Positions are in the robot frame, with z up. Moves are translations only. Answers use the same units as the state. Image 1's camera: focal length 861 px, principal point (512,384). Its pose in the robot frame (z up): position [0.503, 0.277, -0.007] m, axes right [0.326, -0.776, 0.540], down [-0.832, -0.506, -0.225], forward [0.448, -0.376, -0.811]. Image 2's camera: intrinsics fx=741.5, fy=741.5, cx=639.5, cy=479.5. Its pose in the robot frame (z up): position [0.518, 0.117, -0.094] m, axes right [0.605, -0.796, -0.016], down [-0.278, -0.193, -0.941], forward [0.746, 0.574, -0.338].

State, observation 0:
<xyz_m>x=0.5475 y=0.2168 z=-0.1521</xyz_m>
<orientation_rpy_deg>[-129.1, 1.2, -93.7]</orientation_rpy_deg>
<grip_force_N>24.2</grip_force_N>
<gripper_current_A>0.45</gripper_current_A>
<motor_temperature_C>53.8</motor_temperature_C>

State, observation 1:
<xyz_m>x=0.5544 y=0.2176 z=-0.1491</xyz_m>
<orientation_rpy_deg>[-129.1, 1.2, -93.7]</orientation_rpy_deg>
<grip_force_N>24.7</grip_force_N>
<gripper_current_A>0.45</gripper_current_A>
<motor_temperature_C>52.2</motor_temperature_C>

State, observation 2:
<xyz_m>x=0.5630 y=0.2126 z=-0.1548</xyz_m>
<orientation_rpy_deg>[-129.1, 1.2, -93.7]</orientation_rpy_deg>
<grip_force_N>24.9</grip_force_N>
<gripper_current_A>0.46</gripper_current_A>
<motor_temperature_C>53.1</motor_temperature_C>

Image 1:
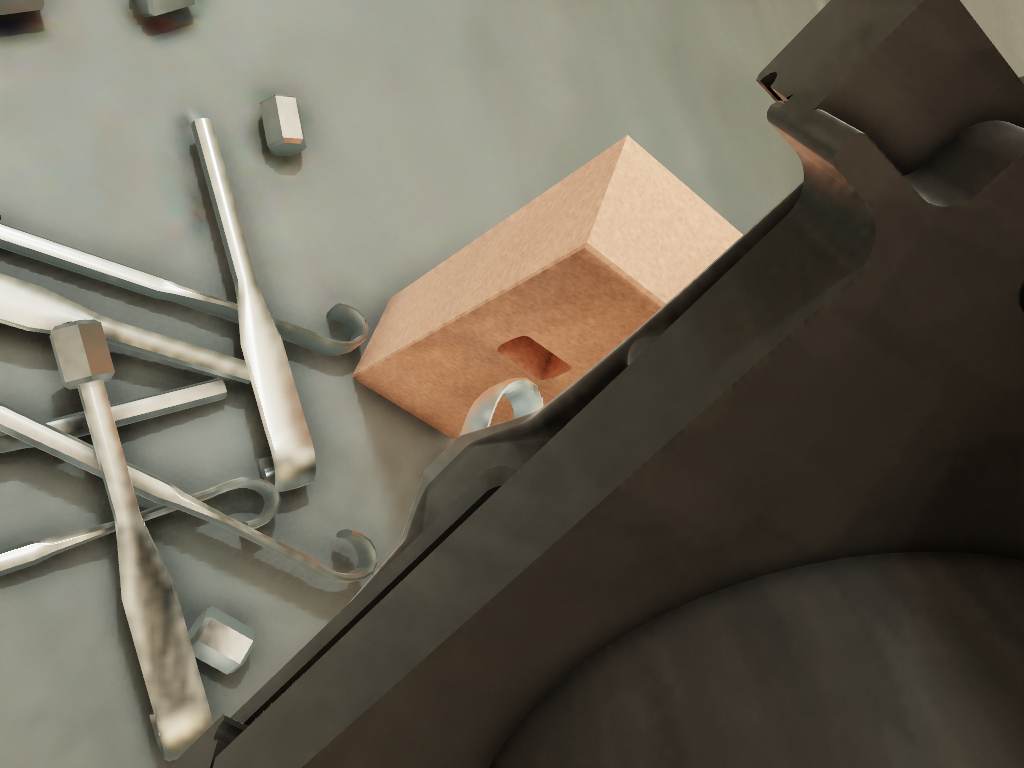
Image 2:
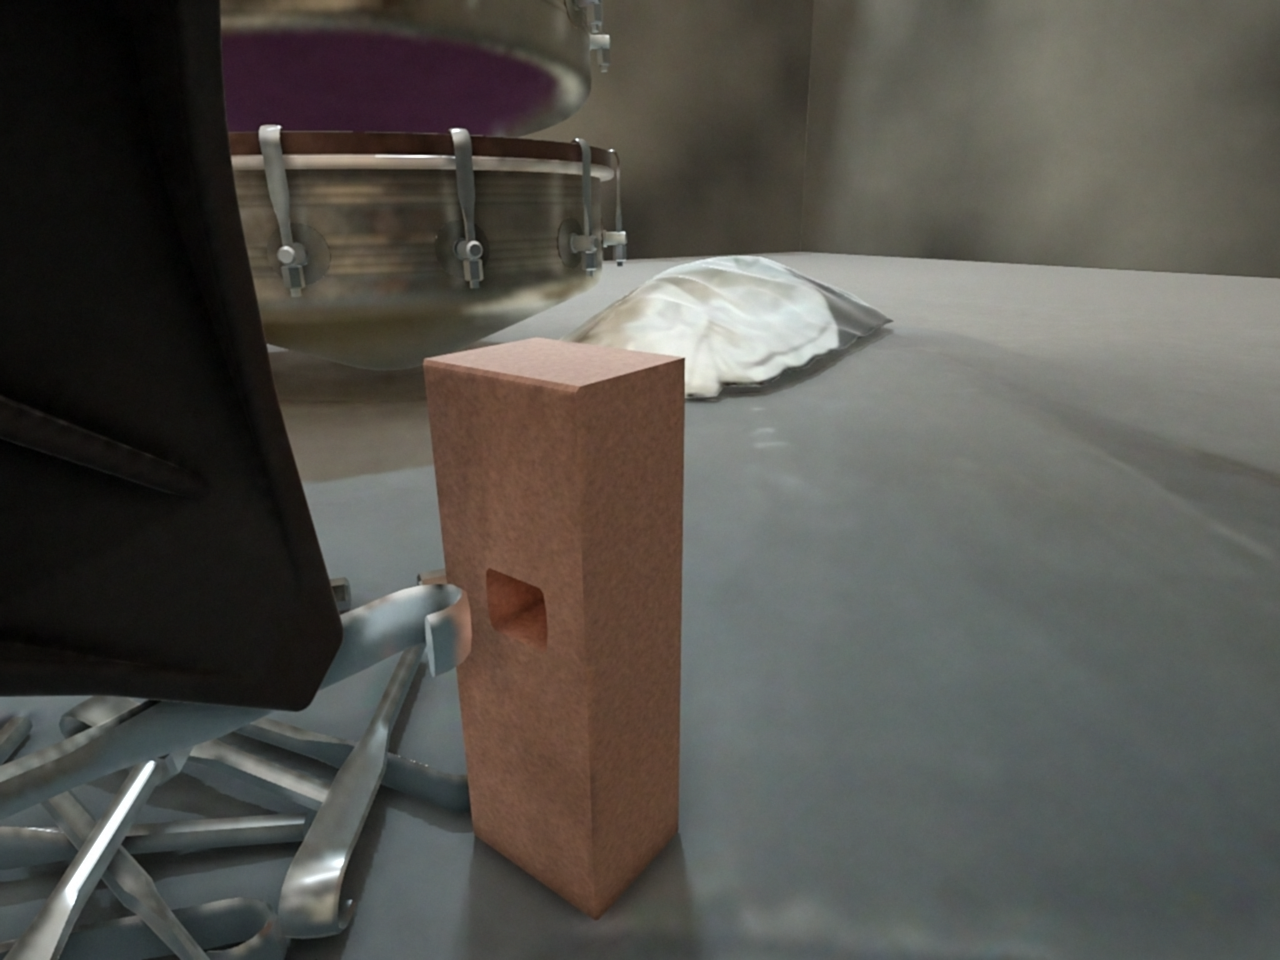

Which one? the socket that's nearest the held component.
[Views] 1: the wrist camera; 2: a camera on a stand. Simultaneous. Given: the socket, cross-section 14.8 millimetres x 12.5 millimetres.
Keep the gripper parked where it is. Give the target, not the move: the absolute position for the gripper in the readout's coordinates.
x=0.5630 y=0.2126 z=-0.1548
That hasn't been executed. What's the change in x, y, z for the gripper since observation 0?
x=0.0155 y=-0.0042 z=-0.0027
